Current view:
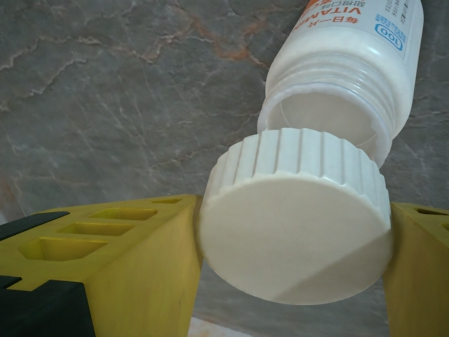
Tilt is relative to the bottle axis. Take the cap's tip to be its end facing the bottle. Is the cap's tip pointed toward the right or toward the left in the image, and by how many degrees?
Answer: Toward the left, 10°
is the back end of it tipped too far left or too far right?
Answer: right
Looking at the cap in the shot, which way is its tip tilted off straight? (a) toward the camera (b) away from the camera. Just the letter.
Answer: b
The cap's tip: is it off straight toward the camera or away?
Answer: Away, by 5°.
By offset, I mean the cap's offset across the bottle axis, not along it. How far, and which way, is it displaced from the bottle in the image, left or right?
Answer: 0.8 mm left
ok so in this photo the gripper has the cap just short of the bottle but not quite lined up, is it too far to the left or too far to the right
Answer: too far to the left
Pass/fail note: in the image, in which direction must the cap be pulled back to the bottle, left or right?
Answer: Right
